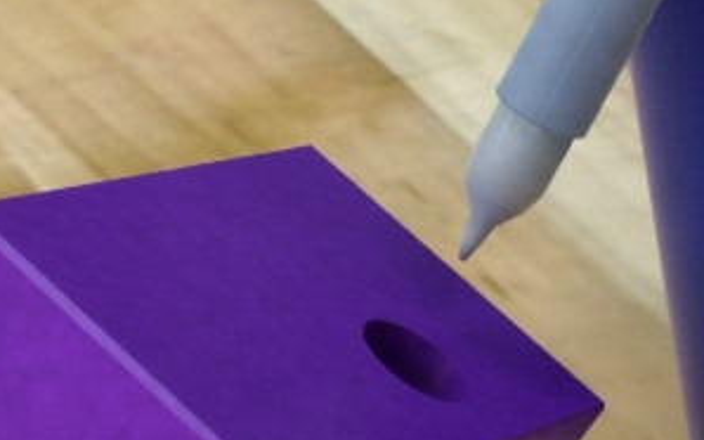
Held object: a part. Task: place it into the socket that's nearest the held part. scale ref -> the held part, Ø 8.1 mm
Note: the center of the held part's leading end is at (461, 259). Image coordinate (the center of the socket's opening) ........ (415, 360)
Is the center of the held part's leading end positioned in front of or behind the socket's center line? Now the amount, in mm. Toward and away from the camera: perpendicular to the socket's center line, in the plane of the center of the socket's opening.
behind, 6.2 mm

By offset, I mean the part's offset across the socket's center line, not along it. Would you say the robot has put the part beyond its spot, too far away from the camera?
Yes

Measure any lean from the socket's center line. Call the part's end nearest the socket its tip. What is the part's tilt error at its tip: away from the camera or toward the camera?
The tip is off by 2° toward the camera.

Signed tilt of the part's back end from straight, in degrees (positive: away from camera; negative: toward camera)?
+2°

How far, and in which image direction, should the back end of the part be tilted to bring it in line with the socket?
7° to the right

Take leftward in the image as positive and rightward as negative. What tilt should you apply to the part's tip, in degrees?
7°

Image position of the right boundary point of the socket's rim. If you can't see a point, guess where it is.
(466, 397)

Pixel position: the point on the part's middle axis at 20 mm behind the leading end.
(576, 47)

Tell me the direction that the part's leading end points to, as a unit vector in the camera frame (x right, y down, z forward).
[-0.42, 0.83, 0.36]

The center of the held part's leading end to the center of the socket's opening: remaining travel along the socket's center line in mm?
7.0 mm

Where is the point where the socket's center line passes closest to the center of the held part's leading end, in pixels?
(463, 294)

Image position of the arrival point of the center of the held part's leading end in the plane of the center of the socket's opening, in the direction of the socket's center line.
(414, 325)
